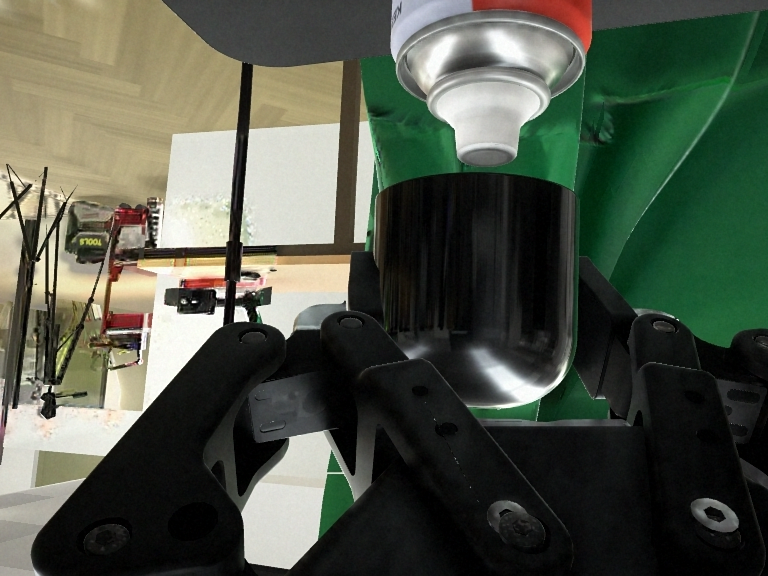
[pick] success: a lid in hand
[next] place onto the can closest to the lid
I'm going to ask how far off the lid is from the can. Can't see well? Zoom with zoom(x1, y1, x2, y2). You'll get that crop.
zoom(310, 20, 700, 410)
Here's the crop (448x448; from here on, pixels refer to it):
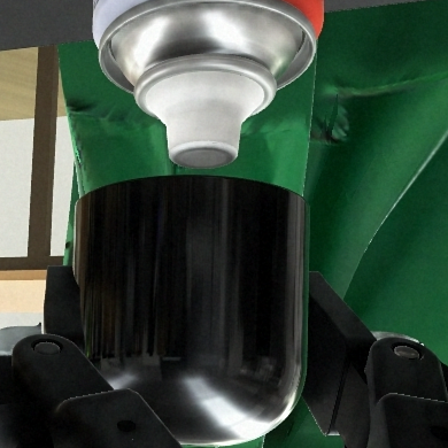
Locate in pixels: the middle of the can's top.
(202, 158)
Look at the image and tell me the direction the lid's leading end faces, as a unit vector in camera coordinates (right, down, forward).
[0.05, -0.99, 0.15]
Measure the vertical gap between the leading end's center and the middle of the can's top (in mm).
12 mm
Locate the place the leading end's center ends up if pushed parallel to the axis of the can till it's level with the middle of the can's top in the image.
(190, 164)
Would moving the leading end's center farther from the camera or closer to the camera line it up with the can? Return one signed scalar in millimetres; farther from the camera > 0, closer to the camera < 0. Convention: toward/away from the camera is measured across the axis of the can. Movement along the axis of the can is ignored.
-4
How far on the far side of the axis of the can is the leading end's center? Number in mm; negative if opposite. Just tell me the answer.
4
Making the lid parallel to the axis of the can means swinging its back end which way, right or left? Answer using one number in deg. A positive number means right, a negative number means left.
0
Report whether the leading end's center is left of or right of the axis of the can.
Left
